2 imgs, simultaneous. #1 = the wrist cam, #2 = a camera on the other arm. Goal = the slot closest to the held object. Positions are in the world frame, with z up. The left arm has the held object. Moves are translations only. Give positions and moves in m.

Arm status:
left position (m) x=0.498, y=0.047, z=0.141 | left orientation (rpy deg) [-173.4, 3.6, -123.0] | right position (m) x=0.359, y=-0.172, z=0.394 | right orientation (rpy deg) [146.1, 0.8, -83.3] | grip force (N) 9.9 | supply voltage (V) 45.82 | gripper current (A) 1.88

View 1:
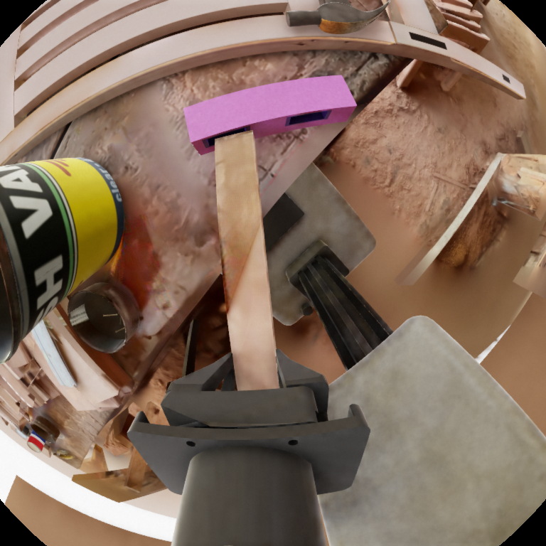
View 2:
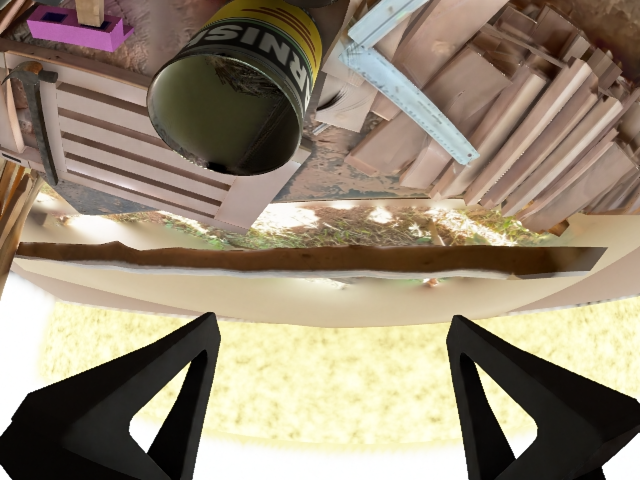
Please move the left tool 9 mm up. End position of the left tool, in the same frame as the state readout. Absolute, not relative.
x=0.498, y=0.047, z=0.150
